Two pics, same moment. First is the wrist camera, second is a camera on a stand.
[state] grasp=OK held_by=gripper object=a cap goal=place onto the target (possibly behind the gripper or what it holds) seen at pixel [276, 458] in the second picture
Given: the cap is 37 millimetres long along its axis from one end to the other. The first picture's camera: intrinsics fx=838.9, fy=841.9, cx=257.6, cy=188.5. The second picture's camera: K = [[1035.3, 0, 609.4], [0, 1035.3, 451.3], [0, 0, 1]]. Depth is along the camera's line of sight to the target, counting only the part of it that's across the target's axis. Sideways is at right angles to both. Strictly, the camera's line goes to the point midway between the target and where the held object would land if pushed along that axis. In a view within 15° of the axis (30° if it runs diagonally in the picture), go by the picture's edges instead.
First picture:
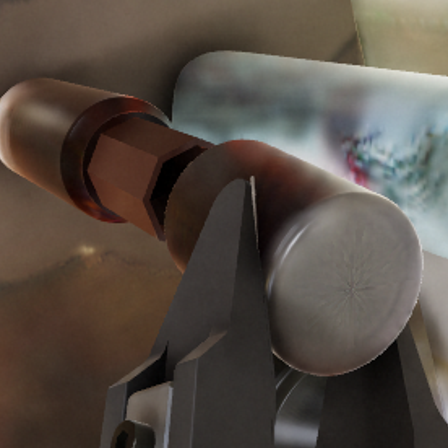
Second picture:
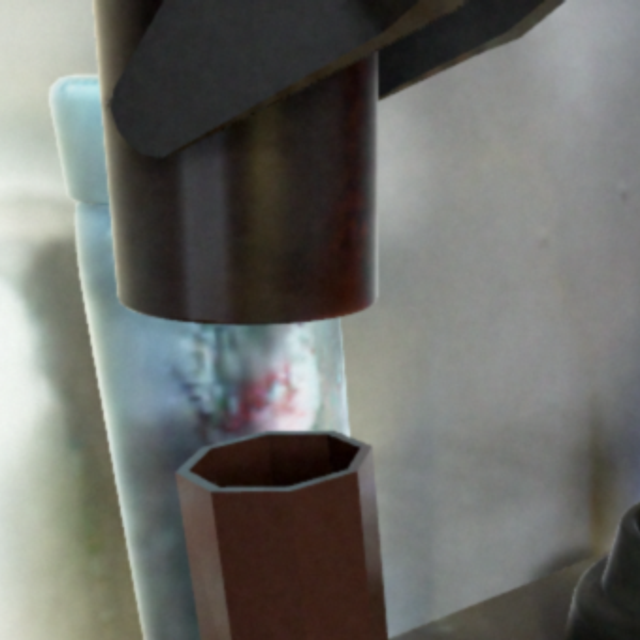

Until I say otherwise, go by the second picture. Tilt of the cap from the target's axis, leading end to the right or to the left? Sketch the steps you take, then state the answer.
Leading end at [253, 297]
20 mm back along its center line: [243, 121]
If it were straight, that would be at [232, 121]
The difference has a component of 10.8 px to the right
At about 9.41 px/mm, that's 10.8 / 9.41 = 1.1 mm
Its rear end leans asin(1.1 / 20) = 3° that way, so its leading end points to the left
Answer: Left
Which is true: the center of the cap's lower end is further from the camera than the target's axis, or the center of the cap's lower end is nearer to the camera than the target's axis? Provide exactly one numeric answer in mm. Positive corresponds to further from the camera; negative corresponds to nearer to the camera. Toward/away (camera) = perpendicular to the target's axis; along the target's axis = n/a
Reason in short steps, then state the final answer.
The second picture: leading end at [253, 297], target at [276, 458]
The first picture: leading end at [236, 215], target at [197, 195]
Let g be the gap along the axis, d the offset away from the second picture's camera, and s the offset to the right in the second picture
s ≈ -0.6 mm
In the second picture it looks 19.3 mm out along the axis: 0.94 g + 0.33 d = 19.3
In the first picture it looks 8.1 mm out along the axis: 0.49 g + 0.8 d + 0.34 s = 8.1
Solving: g = 21.5 mm, d = -2.8 mm
Answer: -2.8
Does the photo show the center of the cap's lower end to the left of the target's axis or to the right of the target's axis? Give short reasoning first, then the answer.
Leading end at [253, 297], target at [276, 458]
Gap along the axis ≈ 21.2 mm
Pushed straight on, it lands at [272, 465]
Its miss has a component of 5.2 px to the left
Scale that way ≈ 8.29 px/mm
Offset = 5.2 / 8.29 = 0.6 mm
Answer: Left
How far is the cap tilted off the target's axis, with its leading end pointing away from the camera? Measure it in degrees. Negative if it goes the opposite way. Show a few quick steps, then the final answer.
If it were straight, the cap would be seen about 79° from end-on
It's seen about 78° from end-on
Its rear end leans 79 - 78 = 1° nearer to the camera, so its leading end points further from the camera
Answer: +1
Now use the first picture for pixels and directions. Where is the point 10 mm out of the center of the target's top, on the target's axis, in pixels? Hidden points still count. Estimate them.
[219, 205]
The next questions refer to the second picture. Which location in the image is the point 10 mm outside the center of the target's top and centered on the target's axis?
[268, 383]
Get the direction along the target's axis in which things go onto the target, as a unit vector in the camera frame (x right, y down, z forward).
[0.00, 0.94, 0.34]
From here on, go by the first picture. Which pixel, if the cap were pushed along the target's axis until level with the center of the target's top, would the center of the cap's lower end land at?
[186, 192]
